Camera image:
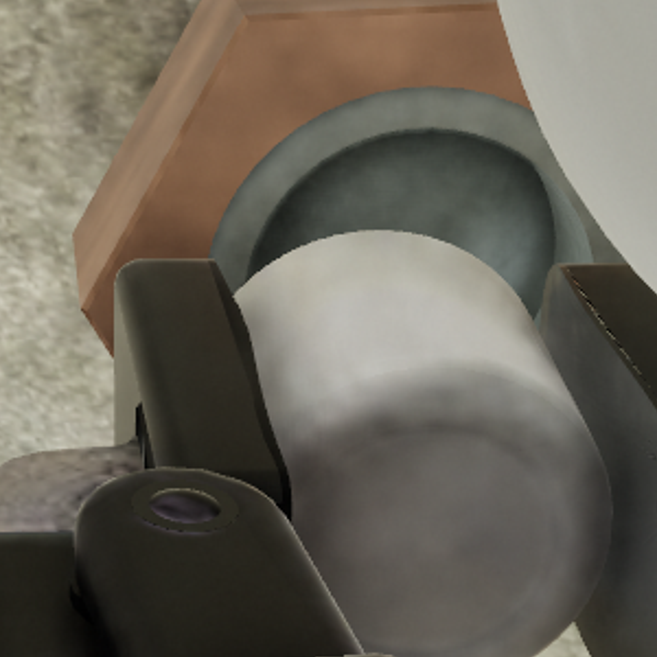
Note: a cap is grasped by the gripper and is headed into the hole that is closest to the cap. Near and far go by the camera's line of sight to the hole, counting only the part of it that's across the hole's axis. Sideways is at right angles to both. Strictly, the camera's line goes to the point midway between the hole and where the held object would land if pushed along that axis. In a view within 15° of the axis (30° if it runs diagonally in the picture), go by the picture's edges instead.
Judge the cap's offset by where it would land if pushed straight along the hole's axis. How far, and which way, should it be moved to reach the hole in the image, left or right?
7.1 mm right

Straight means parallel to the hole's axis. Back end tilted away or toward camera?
away

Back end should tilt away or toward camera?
toward

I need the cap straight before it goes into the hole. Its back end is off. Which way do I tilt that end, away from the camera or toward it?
Toward the camera.
